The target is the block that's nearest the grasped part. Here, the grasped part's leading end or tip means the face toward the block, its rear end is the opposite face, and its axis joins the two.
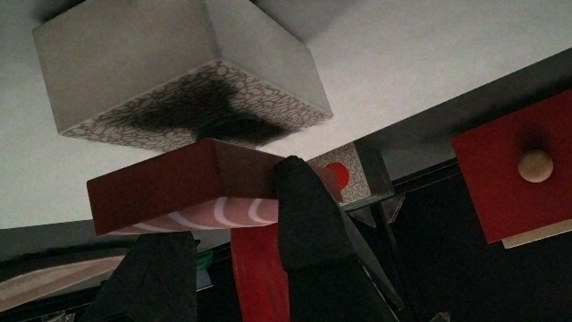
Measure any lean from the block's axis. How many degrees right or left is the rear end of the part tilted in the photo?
4° left.
